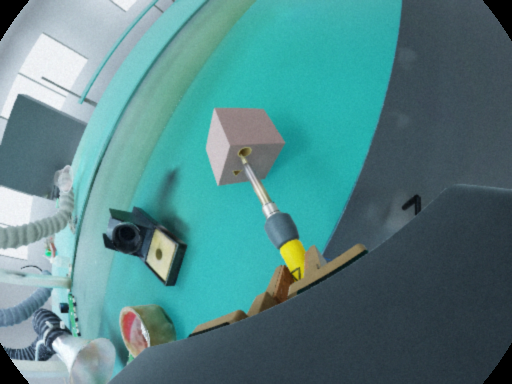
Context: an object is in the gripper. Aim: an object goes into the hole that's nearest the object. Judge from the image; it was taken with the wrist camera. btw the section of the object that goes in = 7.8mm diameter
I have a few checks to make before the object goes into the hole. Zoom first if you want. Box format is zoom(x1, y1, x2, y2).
zoom(180, 120, 280, 220)
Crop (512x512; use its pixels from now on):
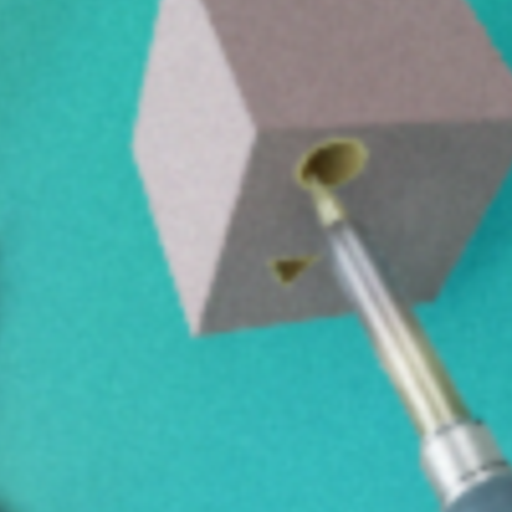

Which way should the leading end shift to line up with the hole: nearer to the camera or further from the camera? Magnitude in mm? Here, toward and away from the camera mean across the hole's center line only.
1.4 mm further

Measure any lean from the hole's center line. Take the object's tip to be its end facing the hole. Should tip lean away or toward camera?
toward

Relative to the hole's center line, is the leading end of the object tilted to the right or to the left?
Left

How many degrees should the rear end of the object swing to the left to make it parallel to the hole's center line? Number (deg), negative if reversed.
3
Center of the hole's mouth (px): [331, 164]
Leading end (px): [310, 174]
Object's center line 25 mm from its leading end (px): [366, 278]
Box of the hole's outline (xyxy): [301, 142, 361, 186]
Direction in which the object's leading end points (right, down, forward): [-0.39, -0.75, 0.54]
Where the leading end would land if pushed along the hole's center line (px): [308, 169]
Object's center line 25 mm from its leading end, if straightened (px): [363, 292]
